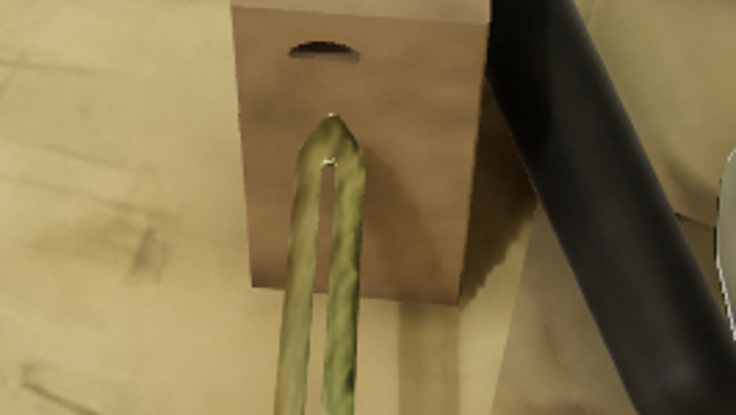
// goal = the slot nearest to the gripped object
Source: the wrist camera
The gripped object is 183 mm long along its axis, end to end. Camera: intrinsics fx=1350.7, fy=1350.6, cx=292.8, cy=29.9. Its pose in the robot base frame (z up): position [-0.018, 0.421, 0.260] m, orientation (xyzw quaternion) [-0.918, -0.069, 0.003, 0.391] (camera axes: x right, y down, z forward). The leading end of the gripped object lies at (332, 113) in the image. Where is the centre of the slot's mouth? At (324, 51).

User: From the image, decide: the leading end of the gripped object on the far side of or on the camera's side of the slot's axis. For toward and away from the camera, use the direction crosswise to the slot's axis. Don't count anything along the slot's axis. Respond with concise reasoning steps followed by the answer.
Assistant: Leading end at (332, 113), slot at (324, 51)
Gap along the axis ≈ 8.3 mm
Pushed straight in, it lands at (339, 72)
Its miss has a component of 19.4 px away from the camera
Scale that way ≈ 4.77 px/mm
Offset = 19.4 / 4.77 = 4.1 mm
=> Far side
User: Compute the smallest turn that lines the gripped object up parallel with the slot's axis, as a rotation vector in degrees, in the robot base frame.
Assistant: [-4, 0, -3]
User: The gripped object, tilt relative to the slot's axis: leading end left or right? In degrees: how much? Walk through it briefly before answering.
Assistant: Leading end at (332, 113)
30 mm back along its center line: (319, 294)
If it were straight, that would be at (307, 283)
The difference has a component of 13.7 px right
At about 7.76 px/mm, that's 13.7 / 7.76 = 1.8 mm
Its rear end leans asin(1.8 / 30) = 3° that way, so its leading end points left
=> Left, 3°
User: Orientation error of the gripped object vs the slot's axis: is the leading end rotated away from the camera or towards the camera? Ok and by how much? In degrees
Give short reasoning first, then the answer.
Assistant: Leading end at (332, 113)
30 mm back along its center line: (319, 294)
If it were straight, that would be at (307, 283)
The difference has a component of 9.2 px away from the camera
At about 4.56 px/mm, that's 9.2 / 4.56 = 2.0 mm
Its rear end leans asin(2.0 / 30) = 4° that way, so its leading end points towards the camera
=> Towards, 4°
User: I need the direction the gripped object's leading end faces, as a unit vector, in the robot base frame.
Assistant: [-0.06, 1.00, 0.07]
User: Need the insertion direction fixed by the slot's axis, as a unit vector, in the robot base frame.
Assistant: [0.00, 1.00, 0.00]
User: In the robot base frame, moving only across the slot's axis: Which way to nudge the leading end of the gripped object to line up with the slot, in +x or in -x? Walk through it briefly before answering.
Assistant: Move right ≈ -2.6 mm, along [1.00, 0.00, -0.04]
Move away from the camera ≈ -4.1 mm, along [-0.04, 0.00, -1.00]
x: -2.6 × 1.0 + -4.1 × -0.04 = -2.4 mm
=> -x
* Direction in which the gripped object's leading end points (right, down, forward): [0.08, -0.74, 0.67]
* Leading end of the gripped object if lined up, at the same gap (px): (318, 91)
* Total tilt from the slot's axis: 5°
